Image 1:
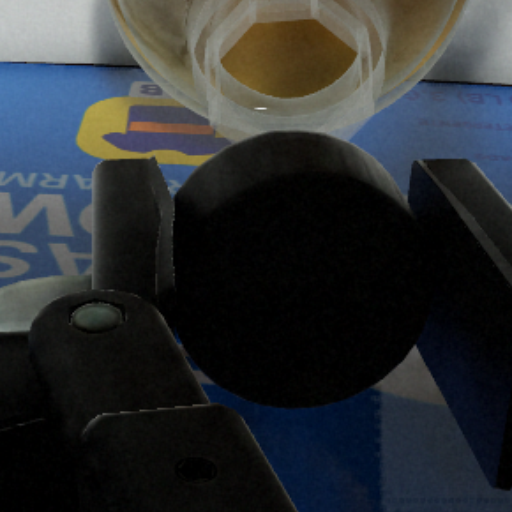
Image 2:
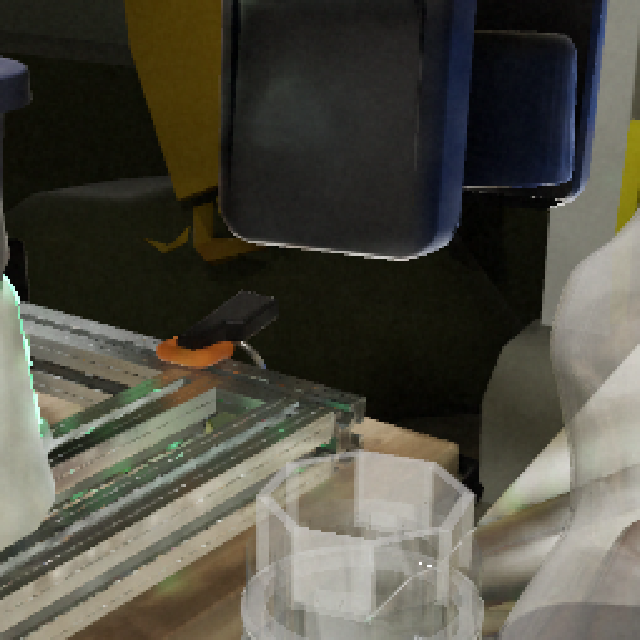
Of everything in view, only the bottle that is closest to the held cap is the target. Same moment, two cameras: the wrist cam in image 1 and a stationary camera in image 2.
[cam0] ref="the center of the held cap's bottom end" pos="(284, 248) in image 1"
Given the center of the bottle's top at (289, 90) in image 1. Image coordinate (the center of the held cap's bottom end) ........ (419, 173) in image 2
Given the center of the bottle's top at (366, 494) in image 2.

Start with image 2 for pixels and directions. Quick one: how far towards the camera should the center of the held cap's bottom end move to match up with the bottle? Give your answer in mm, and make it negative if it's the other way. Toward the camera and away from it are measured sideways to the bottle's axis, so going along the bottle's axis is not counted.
-3
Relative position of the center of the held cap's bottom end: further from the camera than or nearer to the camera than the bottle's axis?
Nearer
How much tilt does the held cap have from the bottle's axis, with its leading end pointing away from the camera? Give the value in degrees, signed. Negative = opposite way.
-10
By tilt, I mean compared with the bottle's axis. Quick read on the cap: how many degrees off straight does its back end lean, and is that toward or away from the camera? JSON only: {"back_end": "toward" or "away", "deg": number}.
{"back_end": "away", "deg": 10}
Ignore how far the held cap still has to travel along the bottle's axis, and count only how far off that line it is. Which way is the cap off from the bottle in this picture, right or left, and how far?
Right, 5 mm
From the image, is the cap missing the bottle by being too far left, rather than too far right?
No
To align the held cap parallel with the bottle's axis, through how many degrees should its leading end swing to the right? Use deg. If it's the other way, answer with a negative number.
1
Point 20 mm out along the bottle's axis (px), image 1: (290, 148)
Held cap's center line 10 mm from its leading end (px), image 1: (300, 286)
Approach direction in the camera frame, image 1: [0.12, -0.41, 0.90]
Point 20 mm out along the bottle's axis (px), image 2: (369, 324)
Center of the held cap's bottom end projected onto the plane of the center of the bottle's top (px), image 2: (408, 505)
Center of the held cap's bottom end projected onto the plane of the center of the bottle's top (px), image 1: (284, 125)
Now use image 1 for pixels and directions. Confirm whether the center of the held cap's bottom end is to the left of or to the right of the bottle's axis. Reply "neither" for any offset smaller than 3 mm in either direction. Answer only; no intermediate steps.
neither
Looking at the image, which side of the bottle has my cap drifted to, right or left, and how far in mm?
Left, 1 mm
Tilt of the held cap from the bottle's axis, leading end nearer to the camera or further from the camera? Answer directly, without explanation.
Further
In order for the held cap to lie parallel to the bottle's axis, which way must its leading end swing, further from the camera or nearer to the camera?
Nearer
